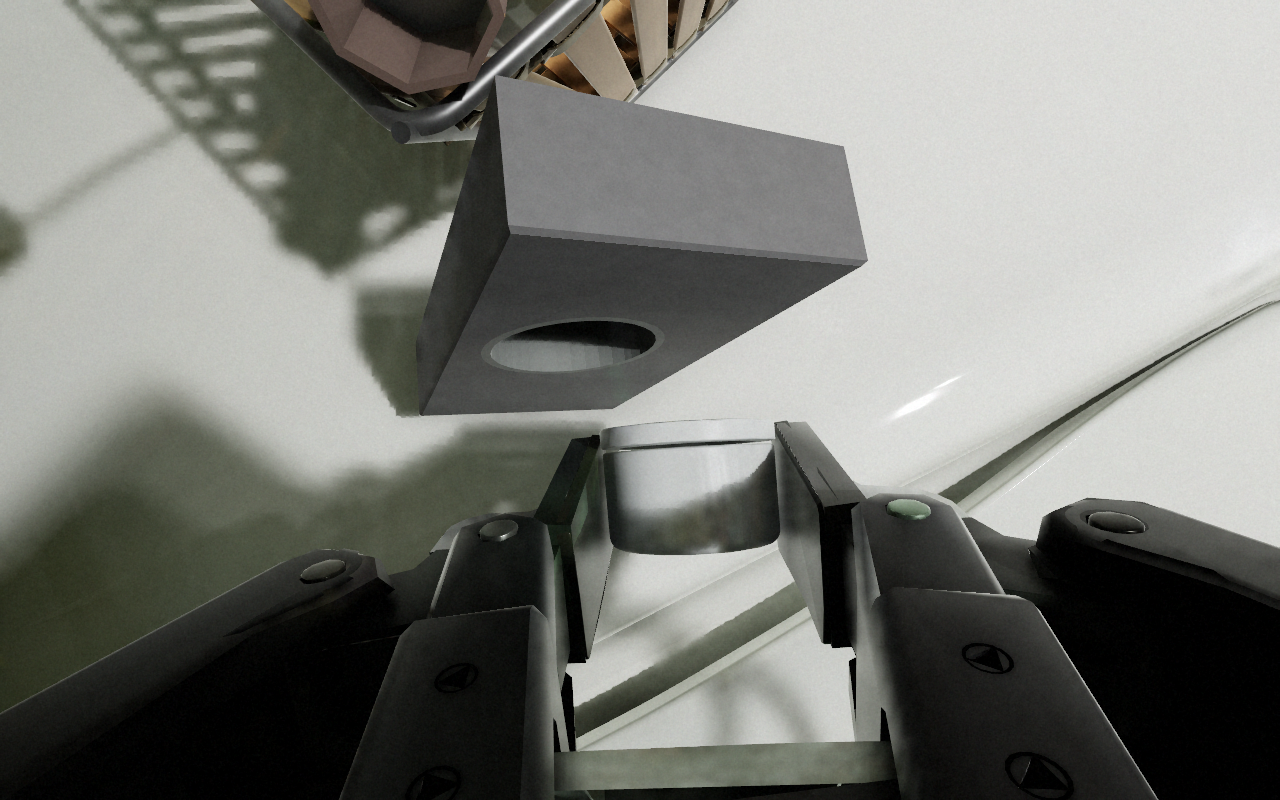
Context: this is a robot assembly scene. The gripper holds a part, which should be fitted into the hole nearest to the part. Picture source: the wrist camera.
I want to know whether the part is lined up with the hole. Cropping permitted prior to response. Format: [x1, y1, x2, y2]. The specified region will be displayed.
[400, 130, 1000, 730]
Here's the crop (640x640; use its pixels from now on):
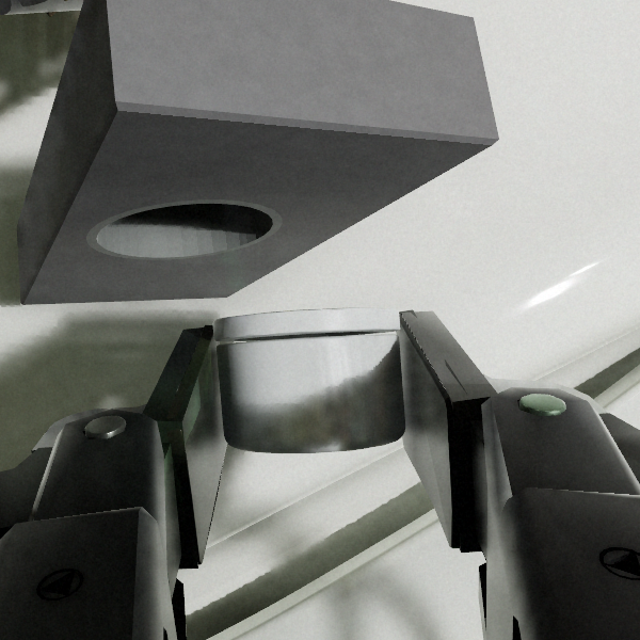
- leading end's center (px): (304, 315)
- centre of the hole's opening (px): (186, 233)
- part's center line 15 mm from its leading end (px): (310, 406)
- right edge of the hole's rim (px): (273, 223)
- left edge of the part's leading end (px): (212, 320)
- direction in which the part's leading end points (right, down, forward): [-0.06, -0.99, 0.11]
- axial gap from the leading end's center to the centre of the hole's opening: 18.8 mm
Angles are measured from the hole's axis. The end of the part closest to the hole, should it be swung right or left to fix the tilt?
It should be swung left.
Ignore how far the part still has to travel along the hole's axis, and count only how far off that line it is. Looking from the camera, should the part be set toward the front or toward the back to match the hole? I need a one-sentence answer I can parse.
It should be set toward the back.
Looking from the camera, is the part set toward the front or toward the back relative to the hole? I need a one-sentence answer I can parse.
It is set toward the front.
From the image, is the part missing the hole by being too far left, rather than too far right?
No
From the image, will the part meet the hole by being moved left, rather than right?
Yes
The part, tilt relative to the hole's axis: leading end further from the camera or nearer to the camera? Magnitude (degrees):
nearer, 5°
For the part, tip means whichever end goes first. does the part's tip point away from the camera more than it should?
no
